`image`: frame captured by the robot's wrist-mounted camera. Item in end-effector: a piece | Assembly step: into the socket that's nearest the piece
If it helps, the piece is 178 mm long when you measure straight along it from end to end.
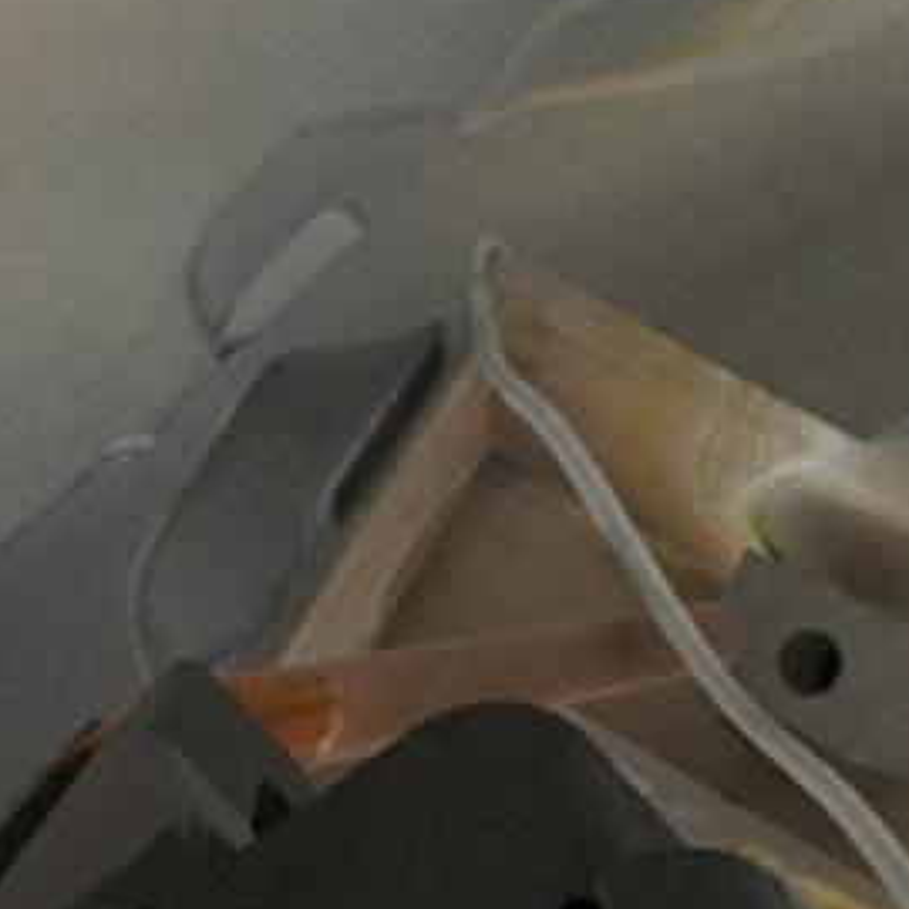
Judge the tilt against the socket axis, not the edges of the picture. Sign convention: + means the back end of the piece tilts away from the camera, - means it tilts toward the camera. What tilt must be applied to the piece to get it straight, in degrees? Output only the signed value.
+10
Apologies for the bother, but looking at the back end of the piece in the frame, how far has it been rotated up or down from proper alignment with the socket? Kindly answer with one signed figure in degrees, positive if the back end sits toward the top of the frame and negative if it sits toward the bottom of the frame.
-8°
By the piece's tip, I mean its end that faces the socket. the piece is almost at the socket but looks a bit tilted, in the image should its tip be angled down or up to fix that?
its tip should be angled down.
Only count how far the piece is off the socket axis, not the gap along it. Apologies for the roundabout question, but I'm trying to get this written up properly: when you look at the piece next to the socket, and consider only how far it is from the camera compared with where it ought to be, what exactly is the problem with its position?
It's too far from the camera
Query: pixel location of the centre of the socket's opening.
(809, 662)
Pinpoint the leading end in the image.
(712, 634)
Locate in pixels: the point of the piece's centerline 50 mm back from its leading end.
(599, 656)
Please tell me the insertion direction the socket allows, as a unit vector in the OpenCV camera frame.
[0.49, 0.25, 0.83]
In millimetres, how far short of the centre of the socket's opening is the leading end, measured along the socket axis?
30.3 mm
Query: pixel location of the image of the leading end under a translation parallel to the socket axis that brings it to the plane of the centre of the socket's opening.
(787, 660)
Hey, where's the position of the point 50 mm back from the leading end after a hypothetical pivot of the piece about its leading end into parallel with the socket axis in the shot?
(558, 581)
